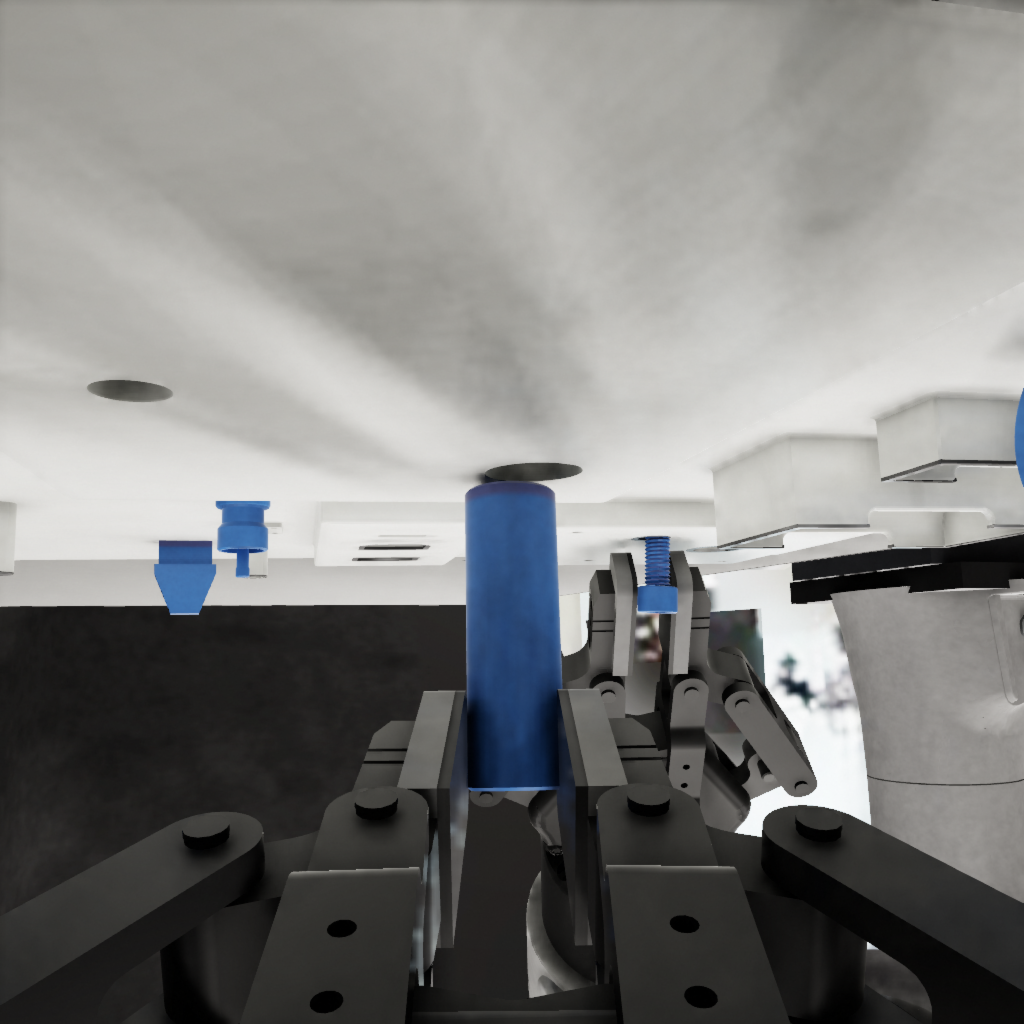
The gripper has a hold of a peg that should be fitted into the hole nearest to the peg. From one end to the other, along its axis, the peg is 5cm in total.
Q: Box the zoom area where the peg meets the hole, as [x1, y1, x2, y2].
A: [270, 400, 730, 860]
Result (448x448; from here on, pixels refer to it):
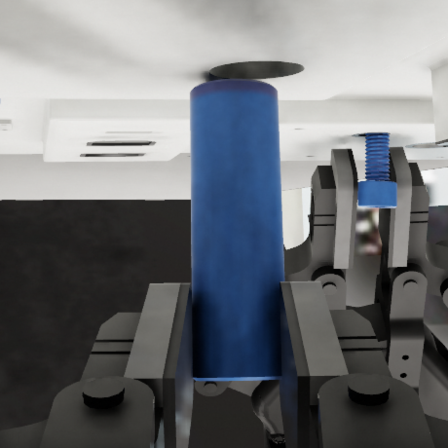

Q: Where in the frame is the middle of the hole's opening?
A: x=257, y=71

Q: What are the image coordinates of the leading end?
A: x=233, y=90

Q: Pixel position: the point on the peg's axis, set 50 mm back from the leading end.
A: x=238, y=378

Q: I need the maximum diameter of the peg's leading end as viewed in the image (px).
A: 88 px

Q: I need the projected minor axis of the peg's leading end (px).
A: 25 px

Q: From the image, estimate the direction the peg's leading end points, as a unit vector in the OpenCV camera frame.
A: [-0.02, -0.97, 0.26]

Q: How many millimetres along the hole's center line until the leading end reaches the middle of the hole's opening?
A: 2.9 mm

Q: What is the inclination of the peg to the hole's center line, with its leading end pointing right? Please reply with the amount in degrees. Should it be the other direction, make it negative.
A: 0.6

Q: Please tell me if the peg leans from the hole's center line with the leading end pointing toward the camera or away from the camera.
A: away

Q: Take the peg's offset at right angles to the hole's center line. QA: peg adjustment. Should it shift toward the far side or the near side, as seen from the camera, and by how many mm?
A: Near side, 3.1 mm

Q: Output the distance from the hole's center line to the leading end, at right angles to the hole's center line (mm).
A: 5.3 mm
